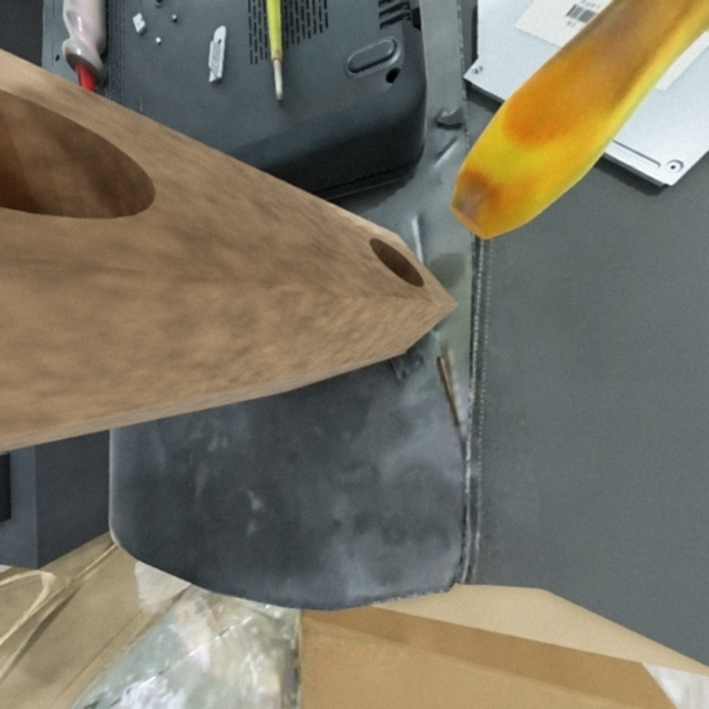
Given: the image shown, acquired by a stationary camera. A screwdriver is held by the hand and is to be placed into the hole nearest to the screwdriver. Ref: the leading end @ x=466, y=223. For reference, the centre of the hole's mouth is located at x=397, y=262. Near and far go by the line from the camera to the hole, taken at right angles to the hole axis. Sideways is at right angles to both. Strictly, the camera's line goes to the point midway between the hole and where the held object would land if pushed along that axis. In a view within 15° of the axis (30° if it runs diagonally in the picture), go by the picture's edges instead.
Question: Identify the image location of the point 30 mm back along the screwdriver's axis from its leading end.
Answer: x=614, y=65
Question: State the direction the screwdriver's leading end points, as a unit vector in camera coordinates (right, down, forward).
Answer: [-0.61, 0.62, 0.50]
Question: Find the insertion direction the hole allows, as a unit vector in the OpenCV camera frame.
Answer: [-0.54, 0.57, 0.62]
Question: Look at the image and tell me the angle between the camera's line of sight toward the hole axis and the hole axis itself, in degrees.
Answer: 75°
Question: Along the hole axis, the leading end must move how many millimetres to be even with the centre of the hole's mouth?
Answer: 19.8 mm
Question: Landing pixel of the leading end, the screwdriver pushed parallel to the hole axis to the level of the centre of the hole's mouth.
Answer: x=410, y=286
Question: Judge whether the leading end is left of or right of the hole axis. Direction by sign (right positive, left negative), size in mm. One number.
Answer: 7.7
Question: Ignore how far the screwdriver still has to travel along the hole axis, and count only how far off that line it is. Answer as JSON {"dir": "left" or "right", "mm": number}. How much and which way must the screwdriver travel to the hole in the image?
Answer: {"dir": "left", "mm": 7.7}
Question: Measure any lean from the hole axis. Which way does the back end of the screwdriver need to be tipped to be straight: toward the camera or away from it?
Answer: The back end needs to be tipped toward the camera.
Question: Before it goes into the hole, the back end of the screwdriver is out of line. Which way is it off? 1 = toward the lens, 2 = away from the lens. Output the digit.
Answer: 2
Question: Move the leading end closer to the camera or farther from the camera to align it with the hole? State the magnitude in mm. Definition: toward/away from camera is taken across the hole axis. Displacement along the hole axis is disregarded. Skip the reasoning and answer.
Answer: Farther, 10.5 mm
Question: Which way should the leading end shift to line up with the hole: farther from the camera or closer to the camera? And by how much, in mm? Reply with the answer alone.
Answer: Farther, 10.5 mm
